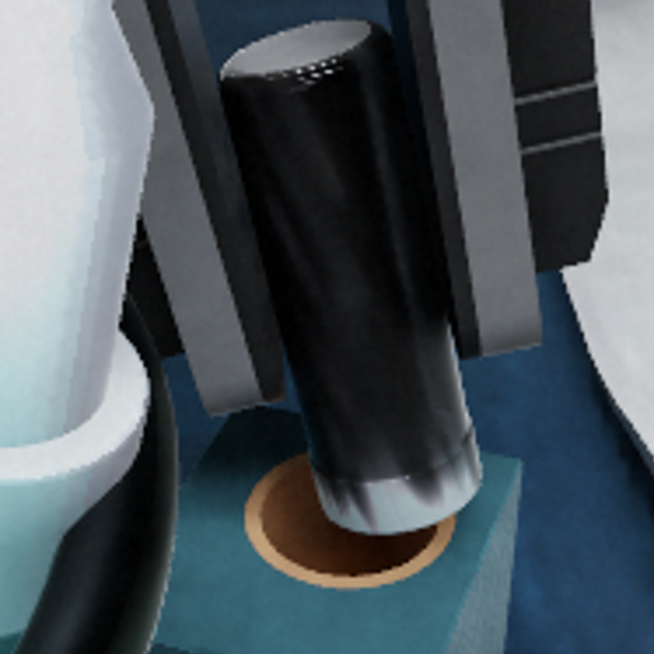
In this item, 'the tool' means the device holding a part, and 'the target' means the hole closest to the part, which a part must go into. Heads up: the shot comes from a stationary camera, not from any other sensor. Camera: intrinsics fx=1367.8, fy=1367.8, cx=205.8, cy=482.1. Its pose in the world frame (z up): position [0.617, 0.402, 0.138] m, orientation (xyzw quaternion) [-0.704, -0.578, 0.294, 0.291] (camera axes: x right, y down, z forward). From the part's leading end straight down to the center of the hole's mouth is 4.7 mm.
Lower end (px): (400, 487)
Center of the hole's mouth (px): (349, 513)
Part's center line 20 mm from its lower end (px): (359, 308)
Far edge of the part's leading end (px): (401, 444)
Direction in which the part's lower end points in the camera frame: [0.26, 0.82, 0.51]
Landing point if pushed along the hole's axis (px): (399, 522)
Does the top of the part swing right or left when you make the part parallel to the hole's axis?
Right
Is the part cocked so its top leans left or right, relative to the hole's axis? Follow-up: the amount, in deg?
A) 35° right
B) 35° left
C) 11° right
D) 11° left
D
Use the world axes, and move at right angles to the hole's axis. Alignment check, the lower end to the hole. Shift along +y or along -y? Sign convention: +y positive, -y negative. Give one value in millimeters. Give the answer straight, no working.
-4.6
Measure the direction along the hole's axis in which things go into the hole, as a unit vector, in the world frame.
[0.00, 0.00, -1.00]
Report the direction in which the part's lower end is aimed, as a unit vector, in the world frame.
[0.19, 0.16, -0.97]
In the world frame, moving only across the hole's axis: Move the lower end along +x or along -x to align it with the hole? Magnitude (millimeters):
2.6 mm -x
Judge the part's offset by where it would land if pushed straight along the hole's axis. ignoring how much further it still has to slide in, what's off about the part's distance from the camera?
it's too close
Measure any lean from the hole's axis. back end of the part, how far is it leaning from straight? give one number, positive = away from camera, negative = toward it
+8°
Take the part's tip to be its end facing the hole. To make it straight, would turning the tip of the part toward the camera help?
No
